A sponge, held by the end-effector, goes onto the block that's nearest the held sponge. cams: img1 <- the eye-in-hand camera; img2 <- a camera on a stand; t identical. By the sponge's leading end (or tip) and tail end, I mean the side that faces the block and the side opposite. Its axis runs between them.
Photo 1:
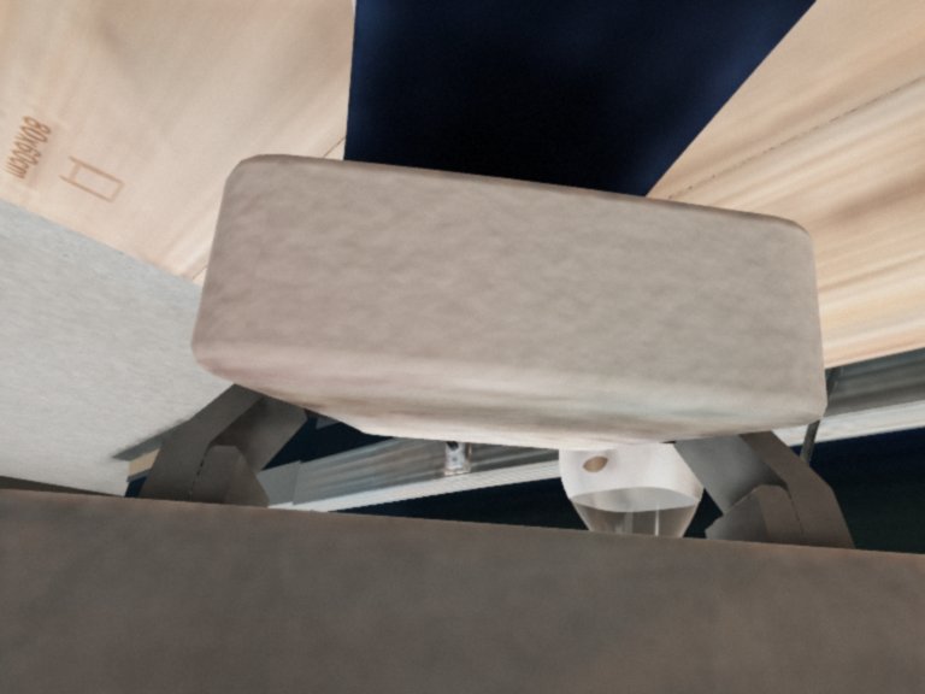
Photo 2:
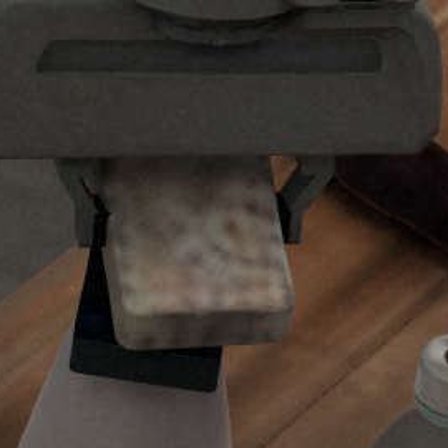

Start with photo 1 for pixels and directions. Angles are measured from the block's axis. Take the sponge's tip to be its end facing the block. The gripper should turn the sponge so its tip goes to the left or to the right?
So the tip goes to the left.
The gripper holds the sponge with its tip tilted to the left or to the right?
The tip is tilted to the right.
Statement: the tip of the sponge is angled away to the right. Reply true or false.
true
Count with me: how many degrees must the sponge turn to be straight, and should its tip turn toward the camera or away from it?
14 degrees, away from the camera.
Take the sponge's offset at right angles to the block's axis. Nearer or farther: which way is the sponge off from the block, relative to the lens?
Farther
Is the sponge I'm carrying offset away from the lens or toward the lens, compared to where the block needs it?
It's offset away from the lens.
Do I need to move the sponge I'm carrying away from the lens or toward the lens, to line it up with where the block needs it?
I need to move it toward the lens.
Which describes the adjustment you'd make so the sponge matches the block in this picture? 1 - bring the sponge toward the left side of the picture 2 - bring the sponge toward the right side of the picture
1
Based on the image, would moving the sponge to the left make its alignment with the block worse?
No
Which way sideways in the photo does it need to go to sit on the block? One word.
left
